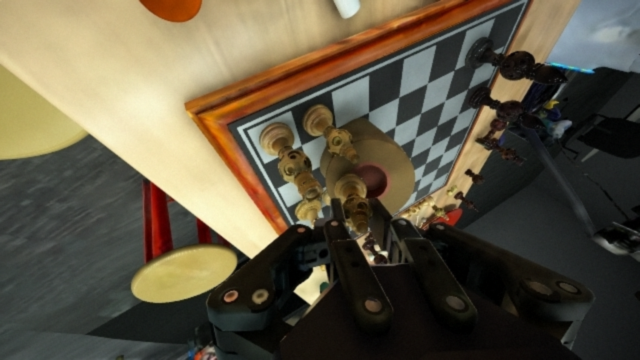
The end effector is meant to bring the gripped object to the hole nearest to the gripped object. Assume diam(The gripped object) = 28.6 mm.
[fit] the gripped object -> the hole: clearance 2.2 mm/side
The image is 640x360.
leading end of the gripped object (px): [350, 188]
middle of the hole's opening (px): [368, 182]
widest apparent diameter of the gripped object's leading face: 32 px
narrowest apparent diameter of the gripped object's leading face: 30 px
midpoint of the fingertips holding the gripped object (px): [353, 209]
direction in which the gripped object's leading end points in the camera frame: [0.01, -0.33, 0.94]
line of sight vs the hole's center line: 22.8 degrees
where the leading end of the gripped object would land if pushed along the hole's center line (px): [350, 184]
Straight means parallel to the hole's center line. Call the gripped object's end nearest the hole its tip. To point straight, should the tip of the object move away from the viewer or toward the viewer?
toward
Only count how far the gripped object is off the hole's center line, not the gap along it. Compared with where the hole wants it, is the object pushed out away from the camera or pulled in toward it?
Pushed out
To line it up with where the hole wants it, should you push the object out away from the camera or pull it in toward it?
Pull in
